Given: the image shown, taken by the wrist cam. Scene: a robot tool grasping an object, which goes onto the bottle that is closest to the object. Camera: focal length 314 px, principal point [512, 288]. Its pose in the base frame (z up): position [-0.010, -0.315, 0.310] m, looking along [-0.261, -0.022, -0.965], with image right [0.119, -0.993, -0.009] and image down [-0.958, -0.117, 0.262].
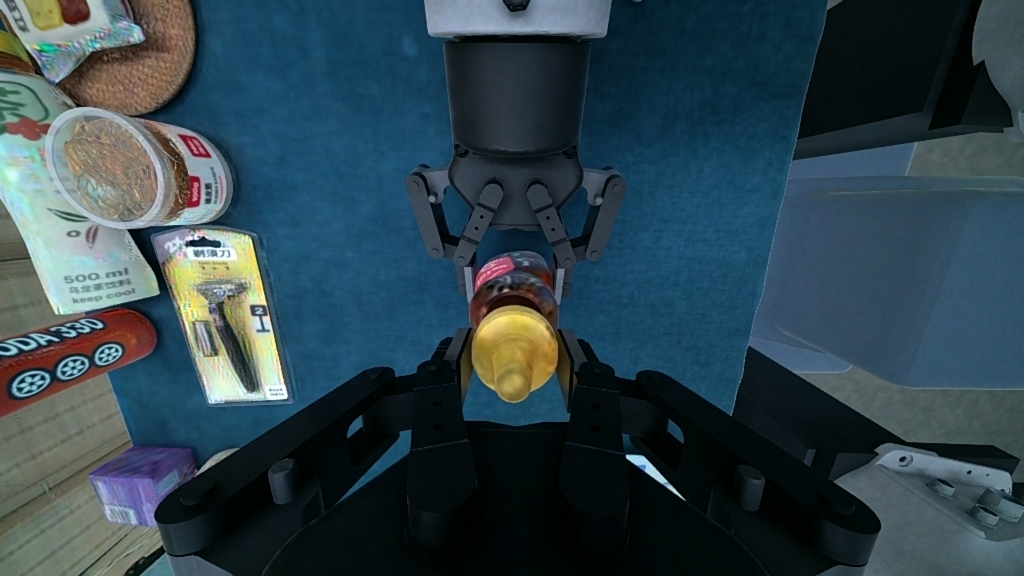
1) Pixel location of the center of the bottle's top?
[513, 329]
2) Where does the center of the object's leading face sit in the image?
[514, 344]
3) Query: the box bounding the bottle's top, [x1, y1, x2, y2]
[482, 299, 545, 358]
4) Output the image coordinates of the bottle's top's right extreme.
[545, 330]
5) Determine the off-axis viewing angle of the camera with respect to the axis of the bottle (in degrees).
23°
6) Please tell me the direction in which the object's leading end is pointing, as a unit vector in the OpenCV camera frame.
[0.01, -0.13, 0.99]
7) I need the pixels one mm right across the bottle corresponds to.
1.7
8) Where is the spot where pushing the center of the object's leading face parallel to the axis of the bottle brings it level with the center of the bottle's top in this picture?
[514, 330]
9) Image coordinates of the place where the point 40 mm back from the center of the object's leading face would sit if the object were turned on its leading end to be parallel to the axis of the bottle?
[514, 389]
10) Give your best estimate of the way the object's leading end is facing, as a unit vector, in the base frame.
[-0.13, -0.02, -0.99]
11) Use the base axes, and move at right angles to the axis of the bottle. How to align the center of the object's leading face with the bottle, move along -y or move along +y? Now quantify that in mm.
+y, 0.6 mm
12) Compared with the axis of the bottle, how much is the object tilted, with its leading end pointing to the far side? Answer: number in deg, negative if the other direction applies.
7
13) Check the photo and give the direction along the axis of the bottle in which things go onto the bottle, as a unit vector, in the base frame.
[0.00, 0.00, -1.00]
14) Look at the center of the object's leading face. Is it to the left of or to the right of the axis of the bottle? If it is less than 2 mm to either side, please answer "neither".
neither
